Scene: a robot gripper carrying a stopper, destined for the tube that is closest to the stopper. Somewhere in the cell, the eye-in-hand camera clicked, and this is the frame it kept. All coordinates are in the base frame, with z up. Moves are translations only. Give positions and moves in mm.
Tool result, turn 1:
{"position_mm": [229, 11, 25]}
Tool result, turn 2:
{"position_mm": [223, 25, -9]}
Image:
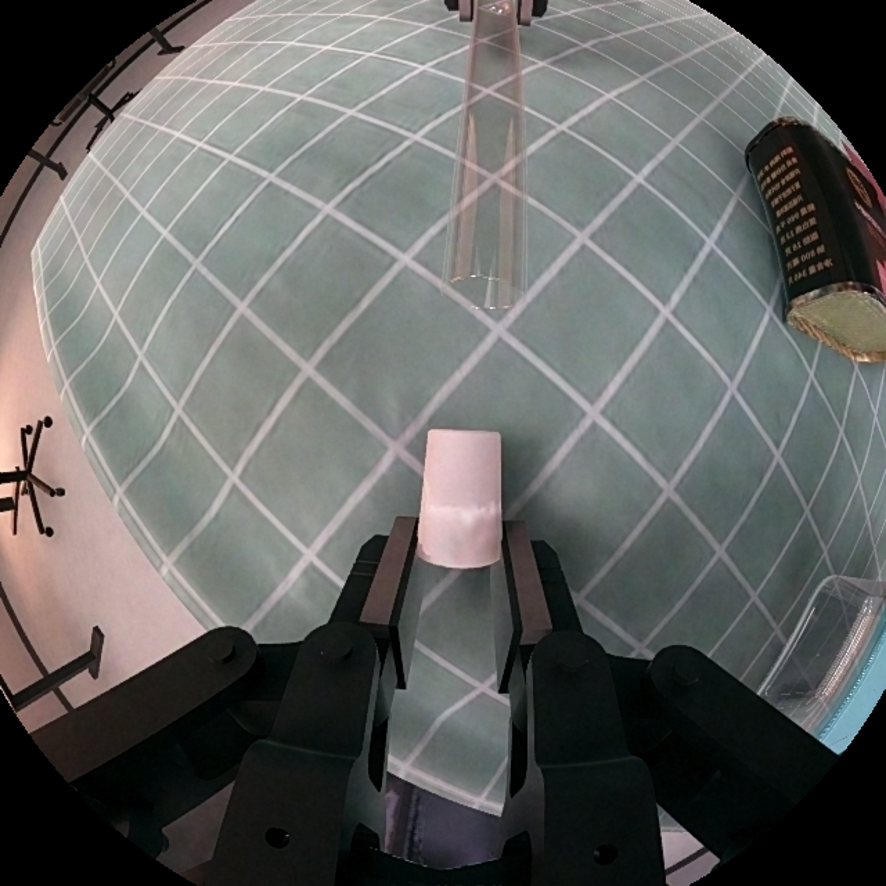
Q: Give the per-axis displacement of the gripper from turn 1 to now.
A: [-6, 14, -34]
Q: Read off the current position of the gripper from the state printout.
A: [223, 25, -9]
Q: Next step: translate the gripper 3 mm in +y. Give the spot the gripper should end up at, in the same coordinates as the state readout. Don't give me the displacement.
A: [223, 28, -9]
